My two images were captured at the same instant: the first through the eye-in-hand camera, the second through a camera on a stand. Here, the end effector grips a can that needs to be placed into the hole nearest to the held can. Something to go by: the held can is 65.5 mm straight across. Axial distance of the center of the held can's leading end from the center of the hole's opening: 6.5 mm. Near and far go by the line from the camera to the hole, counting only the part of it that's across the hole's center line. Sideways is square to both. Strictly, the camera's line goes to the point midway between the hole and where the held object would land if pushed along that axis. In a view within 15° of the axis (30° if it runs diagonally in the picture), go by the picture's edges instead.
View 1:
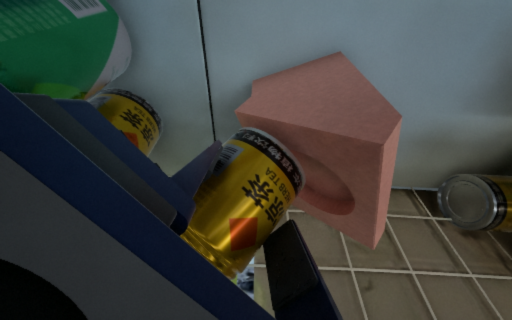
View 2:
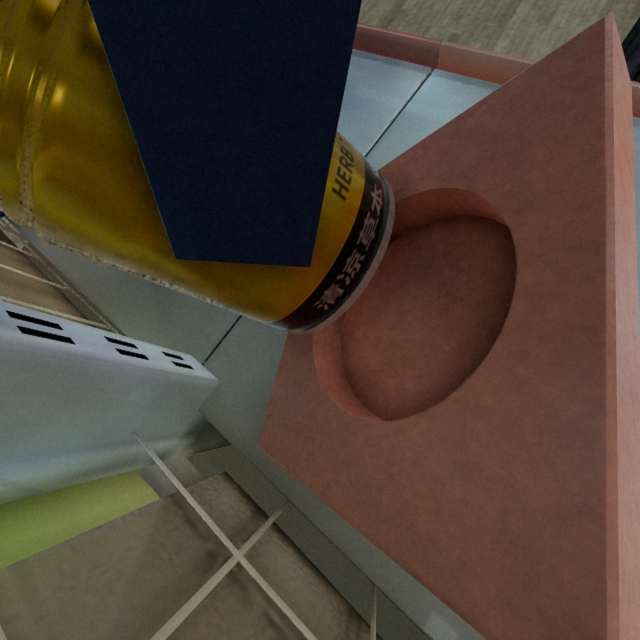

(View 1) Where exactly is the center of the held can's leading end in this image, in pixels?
(268, 160)
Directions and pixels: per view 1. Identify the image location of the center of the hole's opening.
(309, 183)
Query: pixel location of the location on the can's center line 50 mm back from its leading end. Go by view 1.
(224, 211)
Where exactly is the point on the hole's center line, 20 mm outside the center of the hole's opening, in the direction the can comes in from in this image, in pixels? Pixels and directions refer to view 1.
(293, 204)
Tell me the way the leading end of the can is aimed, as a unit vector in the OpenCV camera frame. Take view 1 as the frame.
[0.62, -0.68, 0.39]
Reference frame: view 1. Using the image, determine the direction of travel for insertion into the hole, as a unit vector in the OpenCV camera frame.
[0.64, -0.68, 0.36]
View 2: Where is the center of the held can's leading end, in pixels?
(324, 253)
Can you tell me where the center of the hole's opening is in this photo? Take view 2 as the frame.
(382, 298)
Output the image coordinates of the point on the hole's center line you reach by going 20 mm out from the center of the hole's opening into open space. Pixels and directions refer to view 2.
(329, 269)
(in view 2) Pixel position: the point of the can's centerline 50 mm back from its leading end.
(189, 170)
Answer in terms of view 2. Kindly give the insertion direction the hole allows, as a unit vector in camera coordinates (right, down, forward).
[0.79, 0.32, 0.52]
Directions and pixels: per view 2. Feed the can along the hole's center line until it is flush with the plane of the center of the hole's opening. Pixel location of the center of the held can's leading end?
(336, 261)
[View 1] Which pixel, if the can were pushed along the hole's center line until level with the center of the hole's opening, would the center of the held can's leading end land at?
(273, 155)
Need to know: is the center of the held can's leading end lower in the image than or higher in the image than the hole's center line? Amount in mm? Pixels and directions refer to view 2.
higher, 3.4 mm
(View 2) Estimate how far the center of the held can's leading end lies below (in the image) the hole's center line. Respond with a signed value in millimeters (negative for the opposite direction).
-3.4
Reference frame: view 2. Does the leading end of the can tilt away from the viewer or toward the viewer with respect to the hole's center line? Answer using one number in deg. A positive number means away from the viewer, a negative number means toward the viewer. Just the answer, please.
2
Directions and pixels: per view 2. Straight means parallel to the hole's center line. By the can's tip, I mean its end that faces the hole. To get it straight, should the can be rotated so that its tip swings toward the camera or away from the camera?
Toward the camera
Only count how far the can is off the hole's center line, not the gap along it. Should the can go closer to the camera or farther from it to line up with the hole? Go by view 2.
Closer
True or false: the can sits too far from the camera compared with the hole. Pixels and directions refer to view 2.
True
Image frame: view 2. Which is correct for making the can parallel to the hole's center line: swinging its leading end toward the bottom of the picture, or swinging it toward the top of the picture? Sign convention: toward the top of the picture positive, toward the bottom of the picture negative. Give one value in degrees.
2
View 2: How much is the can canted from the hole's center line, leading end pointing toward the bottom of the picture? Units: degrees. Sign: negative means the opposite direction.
2
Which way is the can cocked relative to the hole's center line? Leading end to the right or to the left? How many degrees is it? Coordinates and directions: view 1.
left, 2°
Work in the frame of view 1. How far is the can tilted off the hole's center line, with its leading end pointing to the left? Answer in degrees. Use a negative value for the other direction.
2
